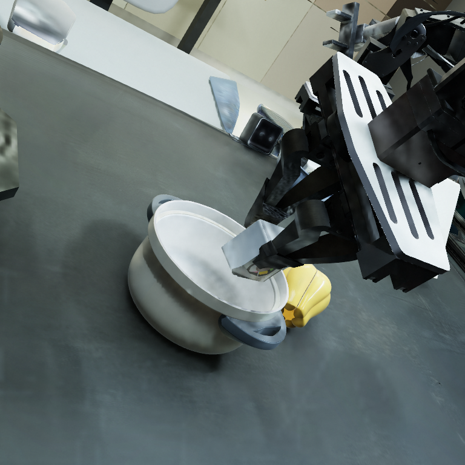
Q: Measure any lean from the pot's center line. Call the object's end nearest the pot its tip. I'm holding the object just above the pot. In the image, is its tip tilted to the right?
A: No
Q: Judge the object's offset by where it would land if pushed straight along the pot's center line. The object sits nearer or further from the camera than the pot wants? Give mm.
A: Nearer, 14.2 mm.
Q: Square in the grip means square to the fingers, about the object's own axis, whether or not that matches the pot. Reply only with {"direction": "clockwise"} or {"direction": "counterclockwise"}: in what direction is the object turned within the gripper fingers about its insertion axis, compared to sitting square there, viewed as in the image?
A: {"direction": "counterclockwise"}
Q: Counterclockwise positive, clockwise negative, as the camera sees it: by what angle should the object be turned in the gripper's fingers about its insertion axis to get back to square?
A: -12°
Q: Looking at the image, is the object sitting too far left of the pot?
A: No
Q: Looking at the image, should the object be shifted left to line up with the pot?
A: Yes
